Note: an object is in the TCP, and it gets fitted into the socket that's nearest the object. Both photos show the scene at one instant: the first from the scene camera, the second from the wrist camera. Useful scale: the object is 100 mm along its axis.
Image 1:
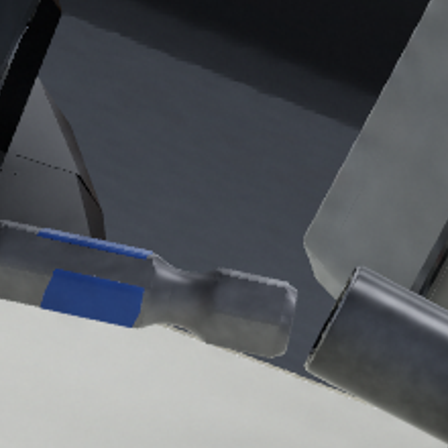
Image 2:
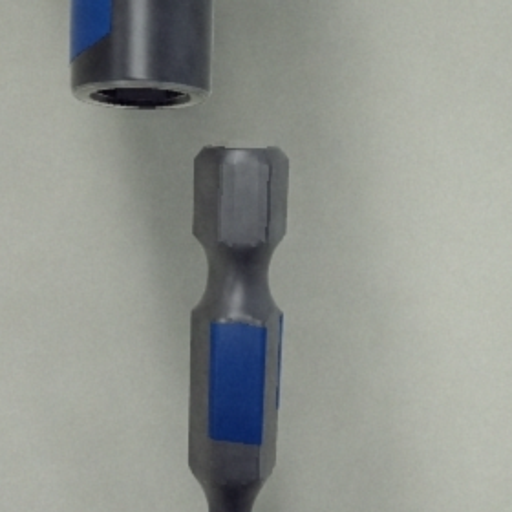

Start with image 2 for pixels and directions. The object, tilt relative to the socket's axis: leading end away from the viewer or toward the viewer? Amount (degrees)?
Toward, 15 degrees
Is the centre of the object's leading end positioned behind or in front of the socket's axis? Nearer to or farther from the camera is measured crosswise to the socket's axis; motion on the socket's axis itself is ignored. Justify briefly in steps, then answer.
Image 2: leading end at (242, 143), socket at (140, 97)
Image 1: leading end at (292, 322), socket at (330, 316)
Let g be the gap along the axis, d the offset away from image 2's camera, and s the offset to the right in image 2
s ≈ 7.5 mm
In image 2 it looks 3.1 mm out along the axis: 0.98 g + 0.17 d - 0.01 s = 3.1
In image 1 it looks 2.0 mm across the axis (down is positive): 1.0 d + 0.04 s = 2.0
Solving: g = 2.9 mm, d = 1.7 mm
Answer: Behind
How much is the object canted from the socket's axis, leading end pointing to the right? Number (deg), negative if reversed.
0
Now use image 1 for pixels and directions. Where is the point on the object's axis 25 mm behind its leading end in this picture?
(3, 259)
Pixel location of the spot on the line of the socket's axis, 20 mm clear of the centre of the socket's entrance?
(123, 209)
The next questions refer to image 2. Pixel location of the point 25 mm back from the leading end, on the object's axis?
(231, 459)
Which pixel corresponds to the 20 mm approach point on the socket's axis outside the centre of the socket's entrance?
(134, 373)
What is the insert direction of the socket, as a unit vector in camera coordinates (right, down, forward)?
[0.03, -1.00, -0.08]
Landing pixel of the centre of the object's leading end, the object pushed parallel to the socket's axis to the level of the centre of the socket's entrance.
(243, 103)
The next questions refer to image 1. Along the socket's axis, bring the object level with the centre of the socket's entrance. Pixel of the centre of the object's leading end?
(322, 338)
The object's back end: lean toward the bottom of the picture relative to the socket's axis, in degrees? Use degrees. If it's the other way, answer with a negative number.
15
